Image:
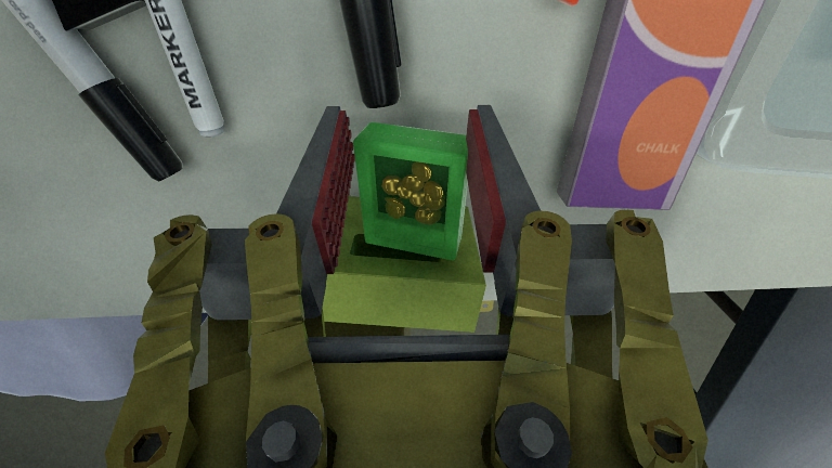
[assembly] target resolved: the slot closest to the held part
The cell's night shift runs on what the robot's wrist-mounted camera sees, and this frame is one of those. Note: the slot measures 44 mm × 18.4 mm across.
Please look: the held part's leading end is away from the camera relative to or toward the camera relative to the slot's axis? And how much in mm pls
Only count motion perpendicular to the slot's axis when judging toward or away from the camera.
0.3 mm away
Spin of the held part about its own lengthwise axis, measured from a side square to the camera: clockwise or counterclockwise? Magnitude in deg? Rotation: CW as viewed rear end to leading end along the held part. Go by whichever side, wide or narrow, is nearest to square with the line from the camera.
16 degrees clockwise
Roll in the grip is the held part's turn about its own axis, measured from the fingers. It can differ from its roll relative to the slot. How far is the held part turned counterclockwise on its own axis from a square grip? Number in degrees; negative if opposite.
-17
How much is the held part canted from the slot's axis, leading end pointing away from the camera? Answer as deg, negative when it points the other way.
10
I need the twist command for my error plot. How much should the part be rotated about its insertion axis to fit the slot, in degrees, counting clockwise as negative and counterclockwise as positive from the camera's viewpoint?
15°
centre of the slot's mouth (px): x=398, y=247
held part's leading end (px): x=413, y=241
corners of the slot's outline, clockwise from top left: x=355, y=233, x=443, y=240, x=445, y=262, x=349, y=255
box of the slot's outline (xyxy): [349, 233, 445, 262]
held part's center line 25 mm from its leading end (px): x=413, y=198
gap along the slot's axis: 4.3 mm
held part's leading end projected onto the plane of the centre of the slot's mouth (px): x=412, y=248
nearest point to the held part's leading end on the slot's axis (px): x=399, y=240
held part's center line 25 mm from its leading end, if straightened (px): x=418, y=193
